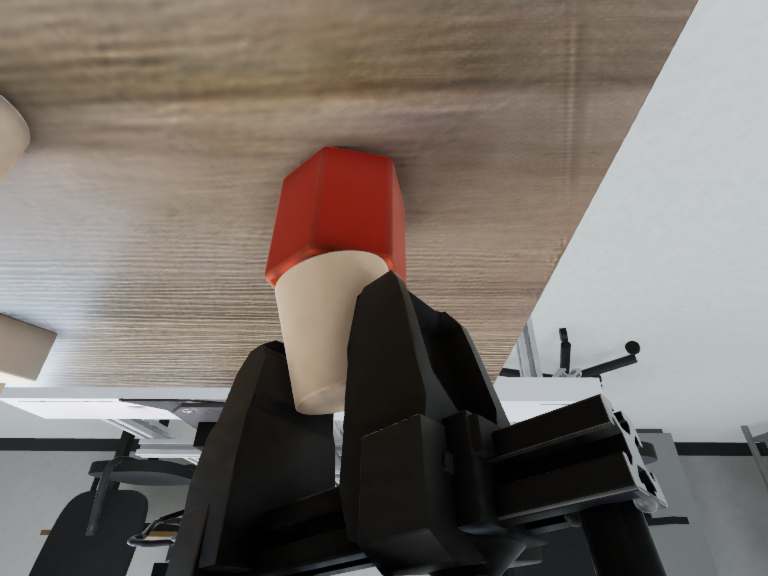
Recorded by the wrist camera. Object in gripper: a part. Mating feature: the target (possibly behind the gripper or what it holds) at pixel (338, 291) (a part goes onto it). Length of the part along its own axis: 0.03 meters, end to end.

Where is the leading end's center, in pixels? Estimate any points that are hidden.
[332, 280]

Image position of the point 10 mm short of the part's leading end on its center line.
[340, 316]

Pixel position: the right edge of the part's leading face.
[386, 272]

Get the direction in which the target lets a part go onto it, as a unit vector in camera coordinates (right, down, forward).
[0.01, -0.84, 0.54]

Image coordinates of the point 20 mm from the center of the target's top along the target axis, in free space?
[333, 354]

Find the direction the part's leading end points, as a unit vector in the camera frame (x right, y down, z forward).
[-0.26, -0.87, 0.42]

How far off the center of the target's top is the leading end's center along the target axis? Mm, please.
6.6 mm

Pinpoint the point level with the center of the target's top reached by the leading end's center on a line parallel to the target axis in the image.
[334, 259]

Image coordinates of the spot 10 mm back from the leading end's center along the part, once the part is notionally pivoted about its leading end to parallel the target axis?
[329, 315]

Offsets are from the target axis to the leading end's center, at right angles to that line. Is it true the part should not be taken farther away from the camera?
No

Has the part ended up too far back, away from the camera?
No

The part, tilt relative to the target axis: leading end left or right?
left

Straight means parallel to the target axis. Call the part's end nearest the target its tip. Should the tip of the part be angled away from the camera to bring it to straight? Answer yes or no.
yes

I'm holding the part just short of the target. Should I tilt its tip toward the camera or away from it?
Away from the camera.

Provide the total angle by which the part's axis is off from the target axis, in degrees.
17°
